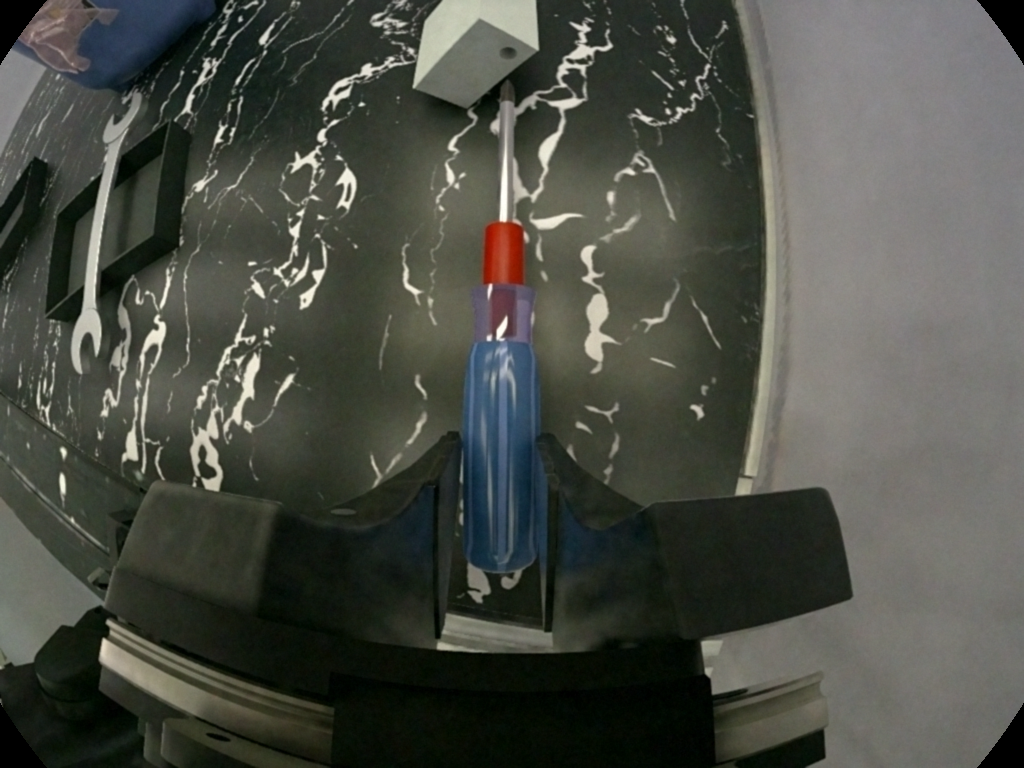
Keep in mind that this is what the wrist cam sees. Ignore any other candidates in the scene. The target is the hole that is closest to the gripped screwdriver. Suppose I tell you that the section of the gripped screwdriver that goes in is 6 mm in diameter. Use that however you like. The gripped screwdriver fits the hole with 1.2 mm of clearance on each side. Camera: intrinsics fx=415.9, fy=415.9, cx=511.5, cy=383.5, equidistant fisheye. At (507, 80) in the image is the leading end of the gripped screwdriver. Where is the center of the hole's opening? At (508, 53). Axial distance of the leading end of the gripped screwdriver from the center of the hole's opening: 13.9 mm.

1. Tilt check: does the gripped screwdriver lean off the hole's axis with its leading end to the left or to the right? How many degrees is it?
right, 1°
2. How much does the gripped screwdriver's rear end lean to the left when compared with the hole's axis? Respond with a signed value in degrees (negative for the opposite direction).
1
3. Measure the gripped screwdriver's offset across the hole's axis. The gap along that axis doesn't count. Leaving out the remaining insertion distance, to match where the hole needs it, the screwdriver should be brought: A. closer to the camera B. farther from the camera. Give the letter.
A
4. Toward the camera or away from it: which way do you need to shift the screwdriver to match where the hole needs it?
Toward
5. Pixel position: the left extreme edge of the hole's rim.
(498, 53)
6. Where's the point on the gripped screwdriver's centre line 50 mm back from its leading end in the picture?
(505, 167)
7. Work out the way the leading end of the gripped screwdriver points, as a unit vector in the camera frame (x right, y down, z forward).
[0.01, -1.00, 0.05]
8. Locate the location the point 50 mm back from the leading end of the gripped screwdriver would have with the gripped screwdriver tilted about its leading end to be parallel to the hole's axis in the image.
(507, 167)
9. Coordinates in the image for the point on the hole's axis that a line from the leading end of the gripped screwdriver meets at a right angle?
(507, 72)
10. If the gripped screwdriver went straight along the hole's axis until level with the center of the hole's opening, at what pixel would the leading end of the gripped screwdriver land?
(507, 61)
